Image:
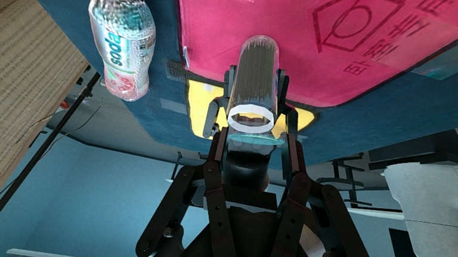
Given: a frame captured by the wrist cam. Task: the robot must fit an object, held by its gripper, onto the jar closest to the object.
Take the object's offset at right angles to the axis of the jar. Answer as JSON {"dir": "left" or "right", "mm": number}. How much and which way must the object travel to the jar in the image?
{"dir": "left", "mm": 7.4}

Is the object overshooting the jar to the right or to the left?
right

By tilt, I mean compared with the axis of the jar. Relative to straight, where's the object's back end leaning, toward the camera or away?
It's leaning away from the camera.

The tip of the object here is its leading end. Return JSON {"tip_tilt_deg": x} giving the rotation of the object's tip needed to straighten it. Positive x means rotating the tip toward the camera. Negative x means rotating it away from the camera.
{"tip_tilt_deg": -13.9}

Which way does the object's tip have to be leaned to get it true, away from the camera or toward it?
Away
